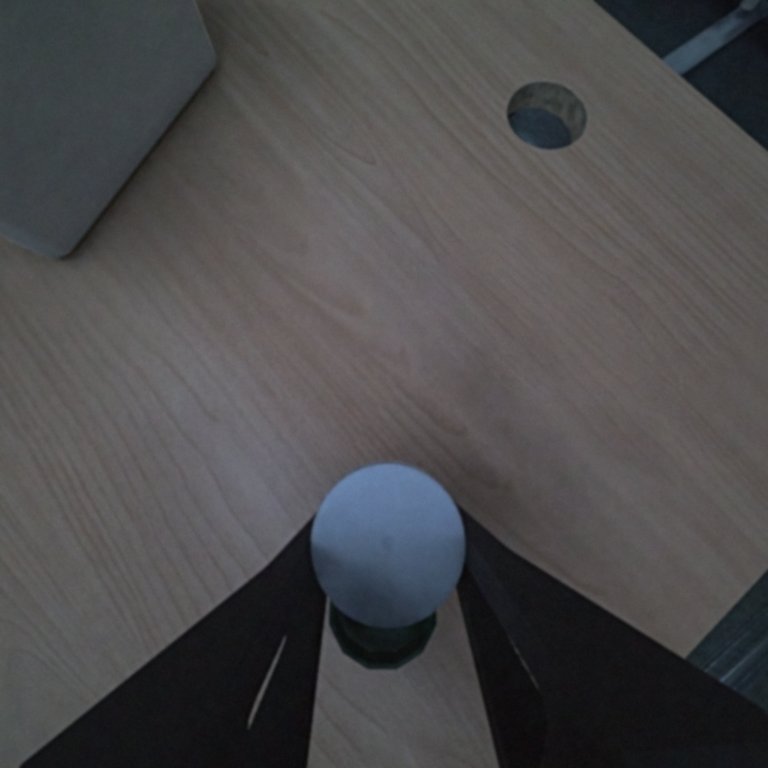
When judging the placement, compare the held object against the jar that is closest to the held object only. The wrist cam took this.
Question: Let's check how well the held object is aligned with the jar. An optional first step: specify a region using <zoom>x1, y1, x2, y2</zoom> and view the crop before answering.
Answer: <zoom>260, 328, 700, 768</zoom>
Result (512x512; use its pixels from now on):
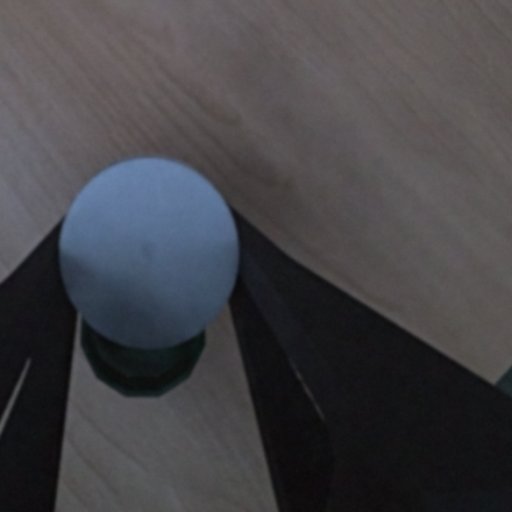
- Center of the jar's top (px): (142, 327)
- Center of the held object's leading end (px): (148, 238)
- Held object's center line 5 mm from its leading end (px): (148, 244)
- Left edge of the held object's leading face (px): (65, 240)
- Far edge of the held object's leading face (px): (151, 329)
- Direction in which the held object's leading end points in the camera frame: [0.00, 0.16, 0.99]
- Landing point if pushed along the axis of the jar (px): (147, 223)
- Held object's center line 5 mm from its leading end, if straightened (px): (149, 244)

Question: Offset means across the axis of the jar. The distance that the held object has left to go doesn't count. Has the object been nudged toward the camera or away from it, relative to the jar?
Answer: Toward it

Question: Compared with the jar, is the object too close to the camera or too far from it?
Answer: Too close
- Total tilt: 0°
